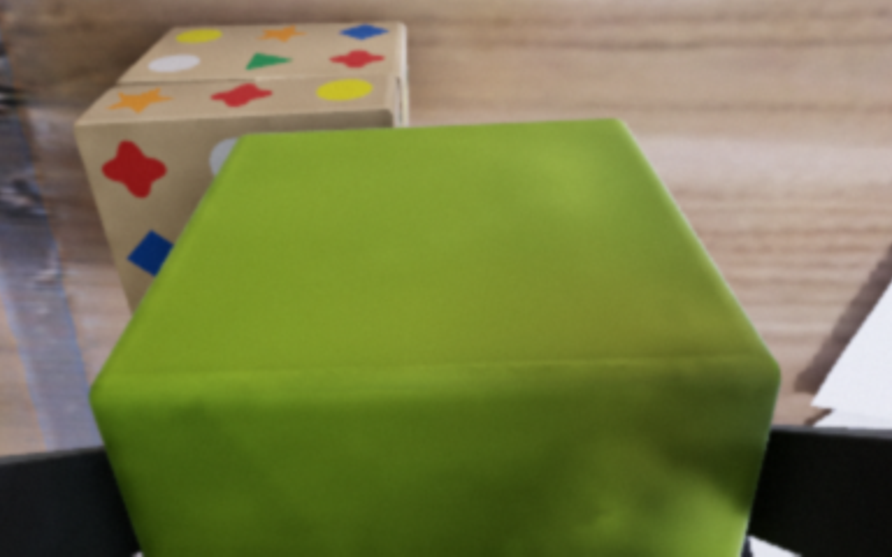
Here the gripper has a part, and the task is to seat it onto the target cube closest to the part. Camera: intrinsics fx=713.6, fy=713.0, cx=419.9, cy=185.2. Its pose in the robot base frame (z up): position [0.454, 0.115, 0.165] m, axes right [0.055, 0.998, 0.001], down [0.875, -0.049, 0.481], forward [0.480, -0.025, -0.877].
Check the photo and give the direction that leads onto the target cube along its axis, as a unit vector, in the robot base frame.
[0.00, 0.00, -1.00]
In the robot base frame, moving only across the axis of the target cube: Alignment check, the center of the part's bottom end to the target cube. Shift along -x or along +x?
+x
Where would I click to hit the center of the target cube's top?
[256, 252]
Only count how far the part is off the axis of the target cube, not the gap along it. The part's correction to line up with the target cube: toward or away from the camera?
Away
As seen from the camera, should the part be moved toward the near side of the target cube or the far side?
far
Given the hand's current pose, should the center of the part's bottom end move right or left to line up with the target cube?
Left
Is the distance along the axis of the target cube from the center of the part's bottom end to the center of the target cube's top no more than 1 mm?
No
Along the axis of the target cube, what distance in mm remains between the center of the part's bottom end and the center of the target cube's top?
14.4 mm
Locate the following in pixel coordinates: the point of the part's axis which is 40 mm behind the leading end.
[440, 485]
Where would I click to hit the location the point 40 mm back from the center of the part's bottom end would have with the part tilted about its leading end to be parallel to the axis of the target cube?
[444, 490]
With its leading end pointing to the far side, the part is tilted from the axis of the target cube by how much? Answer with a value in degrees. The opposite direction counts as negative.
1.2
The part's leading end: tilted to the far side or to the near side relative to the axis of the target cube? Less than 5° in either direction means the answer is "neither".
neither
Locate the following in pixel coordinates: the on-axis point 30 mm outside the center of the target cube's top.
[216, 367]
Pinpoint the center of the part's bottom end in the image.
[436, 282]
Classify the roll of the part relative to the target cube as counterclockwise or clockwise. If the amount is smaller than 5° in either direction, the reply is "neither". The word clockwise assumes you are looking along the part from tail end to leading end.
neither
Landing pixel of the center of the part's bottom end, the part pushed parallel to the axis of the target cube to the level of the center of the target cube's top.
[435, 235]
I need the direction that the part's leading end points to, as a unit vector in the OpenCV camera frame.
[0.01, -0.46, 0.89]
